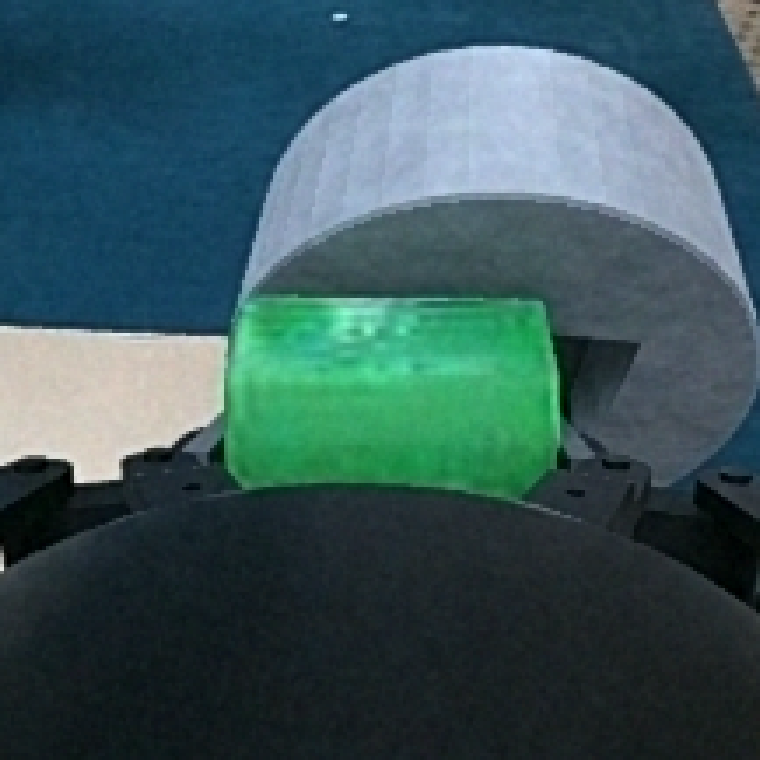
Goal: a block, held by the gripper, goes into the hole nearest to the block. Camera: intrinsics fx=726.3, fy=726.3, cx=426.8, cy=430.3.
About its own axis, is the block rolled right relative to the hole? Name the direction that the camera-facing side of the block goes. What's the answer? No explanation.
No

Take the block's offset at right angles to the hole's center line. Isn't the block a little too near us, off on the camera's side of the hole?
Yes

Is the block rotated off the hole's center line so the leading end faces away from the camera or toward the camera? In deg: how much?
Away, 9°

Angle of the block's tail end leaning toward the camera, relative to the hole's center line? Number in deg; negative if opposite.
9

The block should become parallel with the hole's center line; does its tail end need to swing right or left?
Left

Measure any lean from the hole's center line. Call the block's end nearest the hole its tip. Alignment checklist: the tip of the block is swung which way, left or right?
left

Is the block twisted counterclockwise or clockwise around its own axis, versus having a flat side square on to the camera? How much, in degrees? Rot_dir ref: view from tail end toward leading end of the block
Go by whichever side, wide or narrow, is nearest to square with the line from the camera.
Counterclockwise, 1°
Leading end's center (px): [395, 401]
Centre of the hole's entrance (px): [486, 409]
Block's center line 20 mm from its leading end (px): [394, 464]
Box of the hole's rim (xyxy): [365, 317, 642, 478]
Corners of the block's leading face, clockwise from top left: [243, 294], [543, 297], [511, 483], [278, 483]
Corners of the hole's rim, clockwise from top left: [368, 317], [642, 342], [576, 478], [365, 461]
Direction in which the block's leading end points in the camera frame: [-0.02, -0.72, 0.70]
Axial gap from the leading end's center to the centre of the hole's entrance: 10 mm
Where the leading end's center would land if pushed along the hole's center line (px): [398, 368]
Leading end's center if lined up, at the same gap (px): [486, 442]
